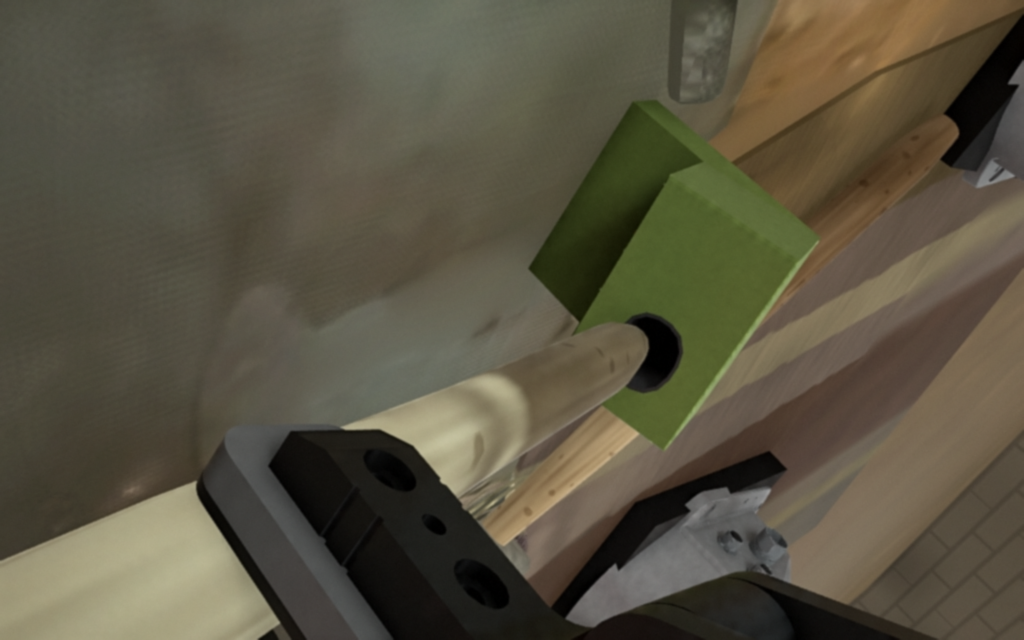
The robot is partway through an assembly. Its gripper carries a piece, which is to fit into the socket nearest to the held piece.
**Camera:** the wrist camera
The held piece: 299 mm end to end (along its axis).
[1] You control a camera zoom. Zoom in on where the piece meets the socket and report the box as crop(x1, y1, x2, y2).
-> crop(490, 240, 740, 490)
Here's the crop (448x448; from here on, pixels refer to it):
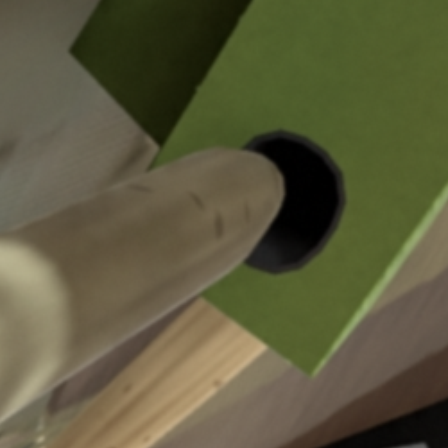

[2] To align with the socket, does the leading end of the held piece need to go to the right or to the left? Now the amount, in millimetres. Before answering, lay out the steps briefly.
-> Leading end at (241, 196), socket at (277, 203)
Gap along the axis ≈ 3.7 mm
Pushed straight in, it lands at (249, 190)
Its miss has a component of 28.9 px to the left
Scale that way ≈ 5.75 px/mm
Offset = 28.9 / 5.75 = 5.0 mm
=> Right, 5.0 mm

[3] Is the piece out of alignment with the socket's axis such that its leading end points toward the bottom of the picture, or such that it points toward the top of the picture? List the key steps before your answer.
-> Leading end at (241, 196)
50 mm back along its center line: (151, 246)
If it were straight, that would be at (123, 291)
The difference has a component of 47.0 px toward the top of the picture
At about 6.72 px/mm, that's 47.0 / 6.72 = 7.0 mm
Its rear end leans asin(7.0 / 50) = 8° that way, so its leading end points toward the bottom of the picture
=> Down

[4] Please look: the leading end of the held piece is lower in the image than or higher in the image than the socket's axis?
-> Higher

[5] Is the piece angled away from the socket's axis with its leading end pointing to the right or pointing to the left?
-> Left
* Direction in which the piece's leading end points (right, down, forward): [0.36, -0.11, 0.93]
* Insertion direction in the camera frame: [0.43, -0.24, 0.87]
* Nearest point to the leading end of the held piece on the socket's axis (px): (270, 209)
